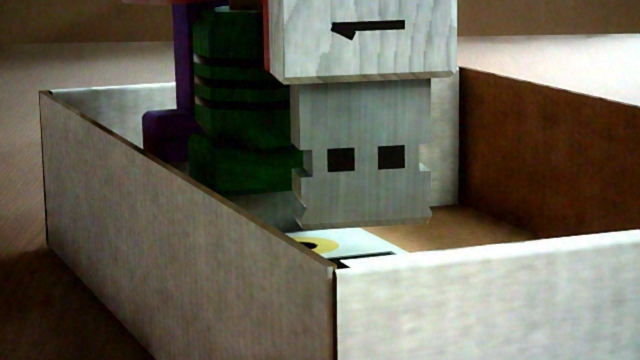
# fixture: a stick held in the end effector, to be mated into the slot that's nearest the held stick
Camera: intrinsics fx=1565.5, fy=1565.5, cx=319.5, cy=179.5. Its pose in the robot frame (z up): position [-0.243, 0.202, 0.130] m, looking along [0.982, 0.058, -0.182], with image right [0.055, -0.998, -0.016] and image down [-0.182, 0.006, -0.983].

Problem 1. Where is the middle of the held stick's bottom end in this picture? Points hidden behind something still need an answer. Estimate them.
[361, 222]
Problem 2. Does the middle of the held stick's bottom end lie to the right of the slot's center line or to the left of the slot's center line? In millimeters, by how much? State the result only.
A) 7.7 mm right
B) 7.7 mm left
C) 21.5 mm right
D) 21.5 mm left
A
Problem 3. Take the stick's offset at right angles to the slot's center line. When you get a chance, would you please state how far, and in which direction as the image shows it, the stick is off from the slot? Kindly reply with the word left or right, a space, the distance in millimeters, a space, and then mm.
right 7.7 mm
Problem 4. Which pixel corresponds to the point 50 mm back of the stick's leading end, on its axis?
[359, 29]
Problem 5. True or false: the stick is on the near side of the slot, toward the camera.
True
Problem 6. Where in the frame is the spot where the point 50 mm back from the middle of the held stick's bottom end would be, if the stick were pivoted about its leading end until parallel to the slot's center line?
[359, 29]
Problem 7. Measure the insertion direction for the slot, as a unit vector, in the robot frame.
[0.00, 0.00, -1.00]
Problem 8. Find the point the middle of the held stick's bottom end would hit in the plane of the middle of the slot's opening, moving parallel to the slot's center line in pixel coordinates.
[362, 269]
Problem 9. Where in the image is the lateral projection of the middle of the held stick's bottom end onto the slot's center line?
[331, 221]
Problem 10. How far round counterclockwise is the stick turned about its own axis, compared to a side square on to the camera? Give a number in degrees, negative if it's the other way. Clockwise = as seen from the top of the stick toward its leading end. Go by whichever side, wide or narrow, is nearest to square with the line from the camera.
12
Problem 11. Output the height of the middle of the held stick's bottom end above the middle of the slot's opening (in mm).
12.3 mm
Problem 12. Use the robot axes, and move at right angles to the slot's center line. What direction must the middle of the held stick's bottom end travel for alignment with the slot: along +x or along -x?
+x
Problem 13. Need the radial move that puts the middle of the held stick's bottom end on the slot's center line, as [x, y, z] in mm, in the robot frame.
[1.9, 7.8, 0.0]
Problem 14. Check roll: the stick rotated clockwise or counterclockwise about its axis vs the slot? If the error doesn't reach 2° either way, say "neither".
clockwise
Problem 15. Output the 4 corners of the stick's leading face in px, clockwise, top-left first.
[293, 221], [418, 214], [430, 224], [302, 232]
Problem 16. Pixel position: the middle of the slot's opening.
[332, 267]
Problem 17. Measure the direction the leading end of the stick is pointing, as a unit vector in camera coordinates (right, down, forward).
[0.02, 0.98, 0.19]
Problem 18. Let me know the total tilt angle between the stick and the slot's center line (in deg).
1°
